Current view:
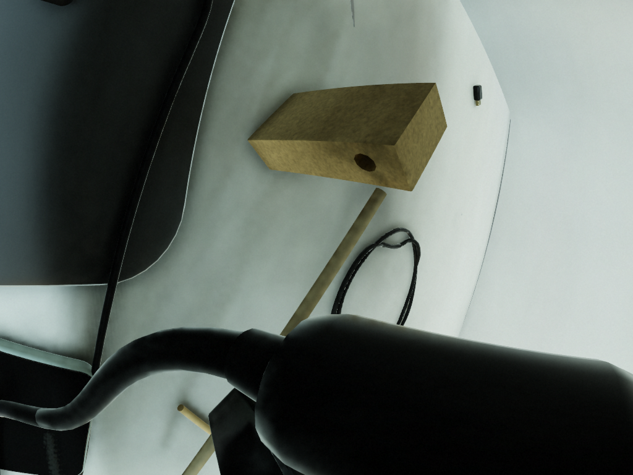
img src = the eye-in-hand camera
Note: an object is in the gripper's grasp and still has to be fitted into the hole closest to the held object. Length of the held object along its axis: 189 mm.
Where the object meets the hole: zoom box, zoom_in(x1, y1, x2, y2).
zoom_in(300, 120, 460, 280)
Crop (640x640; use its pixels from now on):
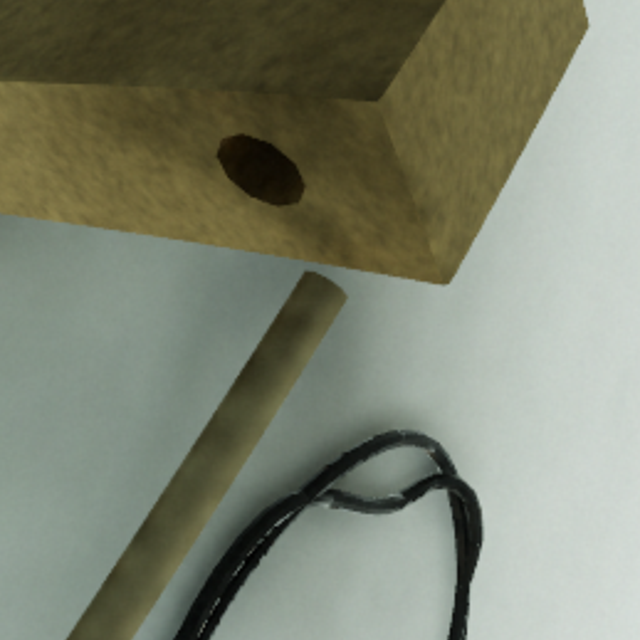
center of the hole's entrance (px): (260, 170)
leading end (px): (325, 285)
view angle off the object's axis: 74.0°
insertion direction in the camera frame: [0.55, -0.78, 0.30]
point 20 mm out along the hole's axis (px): (132, 351)
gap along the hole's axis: 3.6 mm
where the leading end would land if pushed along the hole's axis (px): (344, 255)
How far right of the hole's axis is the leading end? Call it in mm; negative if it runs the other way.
9.8
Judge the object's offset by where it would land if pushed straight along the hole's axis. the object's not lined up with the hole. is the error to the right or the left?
to the right
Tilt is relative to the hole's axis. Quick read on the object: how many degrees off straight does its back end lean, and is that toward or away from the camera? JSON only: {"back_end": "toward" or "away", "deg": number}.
{"back_end": "away", "deg": 15.3}
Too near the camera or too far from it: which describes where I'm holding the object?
Too far from it.
